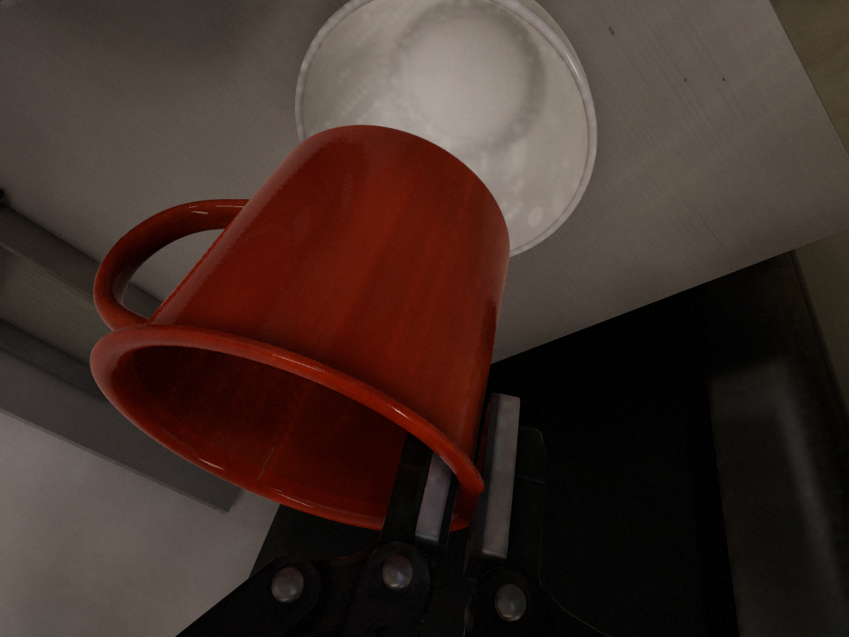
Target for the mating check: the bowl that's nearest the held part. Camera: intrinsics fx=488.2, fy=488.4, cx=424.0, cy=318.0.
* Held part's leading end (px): [391, 232]
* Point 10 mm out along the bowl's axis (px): [432, 168]
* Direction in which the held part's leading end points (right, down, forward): [0.26, -0.76, 0.60]
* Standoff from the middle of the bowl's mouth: 68.3 mm
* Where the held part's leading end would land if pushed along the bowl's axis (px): [436, 127]
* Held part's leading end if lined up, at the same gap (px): [394, 261]
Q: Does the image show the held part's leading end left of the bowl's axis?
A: Yes
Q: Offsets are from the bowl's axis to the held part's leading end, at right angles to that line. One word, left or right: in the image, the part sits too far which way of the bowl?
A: left
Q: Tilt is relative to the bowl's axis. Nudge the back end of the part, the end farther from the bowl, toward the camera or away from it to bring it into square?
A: Toward the camera
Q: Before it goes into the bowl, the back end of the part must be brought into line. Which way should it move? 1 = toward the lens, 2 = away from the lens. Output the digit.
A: 1
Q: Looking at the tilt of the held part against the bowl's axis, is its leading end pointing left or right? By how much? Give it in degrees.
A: Right, 1°
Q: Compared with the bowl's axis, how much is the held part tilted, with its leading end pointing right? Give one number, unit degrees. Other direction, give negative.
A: 1
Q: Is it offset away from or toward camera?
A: Toward
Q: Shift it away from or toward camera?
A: Away
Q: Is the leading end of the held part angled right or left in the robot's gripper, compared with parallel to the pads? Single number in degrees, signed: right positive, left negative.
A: 2
